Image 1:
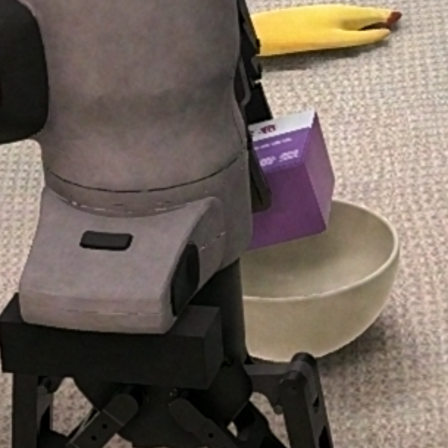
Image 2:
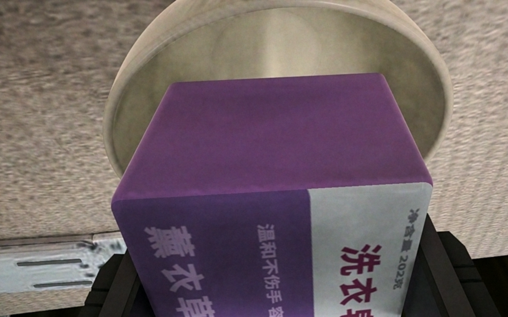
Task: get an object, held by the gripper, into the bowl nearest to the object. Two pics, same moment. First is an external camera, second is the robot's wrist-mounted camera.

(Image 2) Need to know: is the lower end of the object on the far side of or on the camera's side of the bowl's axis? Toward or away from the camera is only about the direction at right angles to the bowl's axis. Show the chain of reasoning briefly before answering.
Image 2: leading end at [280, 172], bowl at [279, 152]
Image 1: leading end at [269, 221], bowl at [286, 245]
Let g be the gap along the axis, d the offset away from image 2's camera, and s the offset to the right in image 2
s ≈ -0.4 mm
In image 2 it looks 6.2 mm out along the axis: 0.78 g + 0.63 d = 6.2
In image 1 it looks -8.2 mm across the axis (right is positive): 1.0 d + 0.02 s = -8.2
Solving: g = 14.6 mm, d = -8.2 mm
Answer: camera's side

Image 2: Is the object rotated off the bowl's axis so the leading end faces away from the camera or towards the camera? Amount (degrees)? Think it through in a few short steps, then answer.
If it were straight, the object would be seen about 54° from end-on
It's seen about 40° from end-on
Its rear end leans 54 - 40 = 14° towards the camera, so its leading end points away from the camera
Answer: away, 14°

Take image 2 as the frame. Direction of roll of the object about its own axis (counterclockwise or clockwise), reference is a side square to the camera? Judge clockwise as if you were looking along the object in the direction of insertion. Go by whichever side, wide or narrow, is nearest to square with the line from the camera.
clockwise
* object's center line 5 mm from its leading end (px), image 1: [266, 213]
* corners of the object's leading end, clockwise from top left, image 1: [209, 212], [335, 180], [331, 232], [200, 264]
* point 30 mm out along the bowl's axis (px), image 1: [283, 194]
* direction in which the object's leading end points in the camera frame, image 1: [0.29, 0.84, 0.46]
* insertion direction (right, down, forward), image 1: [0.05, 0.88, 0.48]
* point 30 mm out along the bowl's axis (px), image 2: [289, 226]
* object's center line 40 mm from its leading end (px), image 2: [295, 274]
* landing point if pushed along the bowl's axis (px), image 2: [276, 138]
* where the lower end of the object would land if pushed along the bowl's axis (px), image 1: [270, 246]

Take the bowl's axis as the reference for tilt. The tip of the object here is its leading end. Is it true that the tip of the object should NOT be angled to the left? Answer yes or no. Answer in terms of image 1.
no
